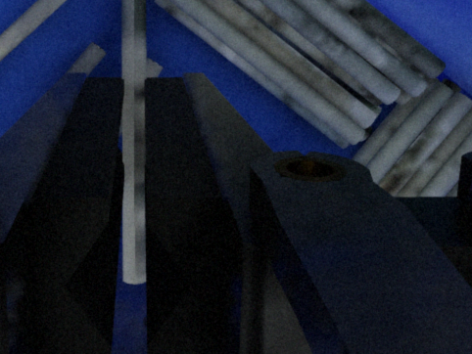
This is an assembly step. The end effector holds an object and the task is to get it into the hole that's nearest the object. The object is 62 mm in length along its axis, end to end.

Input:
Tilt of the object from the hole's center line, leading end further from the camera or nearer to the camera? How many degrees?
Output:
4° nearer
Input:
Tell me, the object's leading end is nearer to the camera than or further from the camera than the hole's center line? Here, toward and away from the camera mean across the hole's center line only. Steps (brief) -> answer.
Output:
Leading end at (135, 279), hole at (161, 320)
Gap along the axis ≈ 6.4 mm
Pushed straight in, it lands at (136, 310)
Its miss has a component of 10.7 px further from the camera
Scale that way ≈ 2.45 px/mm
Offset = 10.7 / 2.45 = 4.4 mm
Answer: Further
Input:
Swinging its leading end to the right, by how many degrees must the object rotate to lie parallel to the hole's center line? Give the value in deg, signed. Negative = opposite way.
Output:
+1
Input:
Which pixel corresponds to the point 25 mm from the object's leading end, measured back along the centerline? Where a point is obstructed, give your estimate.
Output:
(134, 153)
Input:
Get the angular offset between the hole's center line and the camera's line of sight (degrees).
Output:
63
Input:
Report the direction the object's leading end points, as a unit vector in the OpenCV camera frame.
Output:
[0.01, 1.00, 0.03]
